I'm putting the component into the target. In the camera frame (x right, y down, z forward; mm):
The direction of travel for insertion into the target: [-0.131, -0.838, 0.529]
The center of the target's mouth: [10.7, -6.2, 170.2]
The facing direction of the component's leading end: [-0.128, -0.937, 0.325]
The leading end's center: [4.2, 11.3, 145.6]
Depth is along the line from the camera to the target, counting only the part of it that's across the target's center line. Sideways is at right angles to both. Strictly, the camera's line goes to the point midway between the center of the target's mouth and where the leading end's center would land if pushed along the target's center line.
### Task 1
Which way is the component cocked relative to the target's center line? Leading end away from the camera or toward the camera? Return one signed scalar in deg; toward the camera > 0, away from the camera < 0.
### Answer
13
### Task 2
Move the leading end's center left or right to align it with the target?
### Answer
right
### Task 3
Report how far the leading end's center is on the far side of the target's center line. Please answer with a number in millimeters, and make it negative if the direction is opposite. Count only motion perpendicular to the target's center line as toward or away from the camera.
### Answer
-13
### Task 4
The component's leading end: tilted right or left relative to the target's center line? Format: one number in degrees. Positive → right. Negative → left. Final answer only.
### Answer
2
